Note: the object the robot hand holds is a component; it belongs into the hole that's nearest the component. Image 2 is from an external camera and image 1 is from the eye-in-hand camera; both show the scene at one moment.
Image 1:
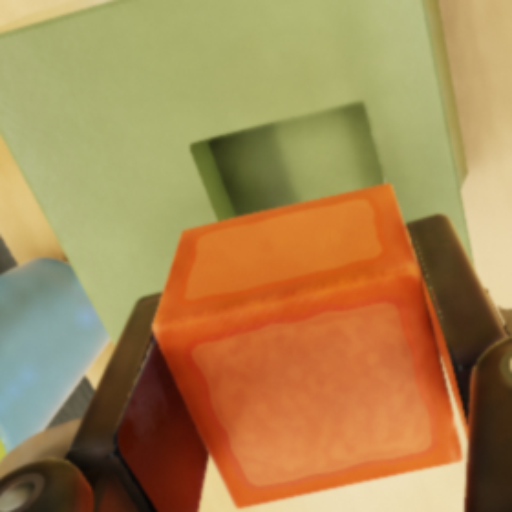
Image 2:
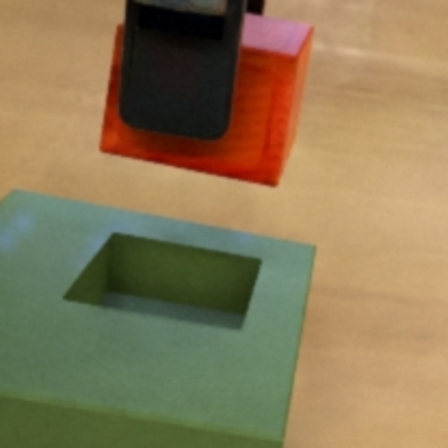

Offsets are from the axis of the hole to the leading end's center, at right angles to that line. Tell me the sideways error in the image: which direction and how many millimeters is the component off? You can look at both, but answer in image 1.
Right, 2 mm
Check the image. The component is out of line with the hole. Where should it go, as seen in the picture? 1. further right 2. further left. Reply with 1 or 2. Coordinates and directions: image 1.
2
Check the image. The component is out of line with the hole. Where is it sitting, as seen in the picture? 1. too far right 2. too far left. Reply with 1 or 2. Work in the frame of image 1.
1
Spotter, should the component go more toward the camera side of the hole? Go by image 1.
Yes
